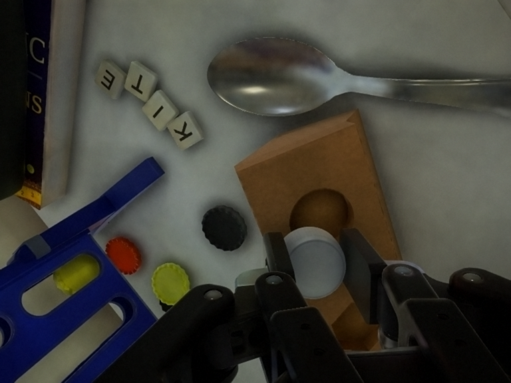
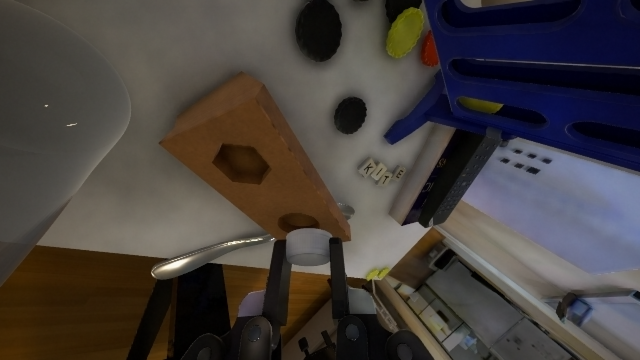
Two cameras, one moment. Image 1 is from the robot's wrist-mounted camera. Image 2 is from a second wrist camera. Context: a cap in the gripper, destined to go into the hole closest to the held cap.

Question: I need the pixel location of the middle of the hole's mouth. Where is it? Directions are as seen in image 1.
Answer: [322, 220]
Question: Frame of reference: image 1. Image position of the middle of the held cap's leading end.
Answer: [308, 258]
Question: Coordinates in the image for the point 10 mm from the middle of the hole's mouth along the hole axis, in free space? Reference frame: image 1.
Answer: [328, 227]
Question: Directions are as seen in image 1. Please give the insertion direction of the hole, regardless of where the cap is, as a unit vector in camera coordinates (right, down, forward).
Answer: [-0.12, -0.25, 0.96]
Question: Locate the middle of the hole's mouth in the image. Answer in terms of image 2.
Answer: [298, 225]
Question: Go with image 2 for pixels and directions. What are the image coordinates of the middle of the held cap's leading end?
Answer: [309, 238]
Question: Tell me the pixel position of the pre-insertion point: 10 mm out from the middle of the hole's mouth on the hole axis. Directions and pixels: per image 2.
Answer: [296, 238]
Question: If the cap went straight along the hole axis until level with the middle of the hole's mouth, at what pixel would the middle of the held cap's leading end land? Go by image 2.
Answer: [311, 216]
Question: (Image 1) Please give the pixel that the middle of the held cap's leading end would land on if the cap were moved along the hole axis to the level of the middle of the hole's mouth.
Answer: [299, 245]
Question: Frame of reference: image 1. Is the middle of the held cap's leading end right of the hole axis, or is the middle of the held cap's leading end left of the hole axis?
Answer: left
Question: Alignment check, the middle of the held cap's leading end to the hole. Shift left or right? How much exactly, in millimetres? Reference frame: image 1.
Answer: right, 10.0 mm
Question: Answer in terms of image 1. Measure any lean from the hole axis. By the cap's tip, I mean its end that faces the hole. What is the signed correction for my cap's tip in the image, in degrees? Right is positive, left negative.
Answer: -3°
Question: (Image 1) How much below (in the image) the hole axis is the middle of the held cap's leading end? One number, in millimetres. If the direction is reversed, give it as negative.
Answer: 11.5
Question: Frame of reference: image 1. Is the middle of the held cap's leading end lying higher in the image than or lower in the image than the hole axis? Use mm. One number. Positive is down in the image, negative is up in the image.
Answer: 11.5
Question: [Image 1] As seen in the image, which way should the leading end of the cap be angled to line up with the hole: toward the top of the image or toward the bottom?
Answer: top
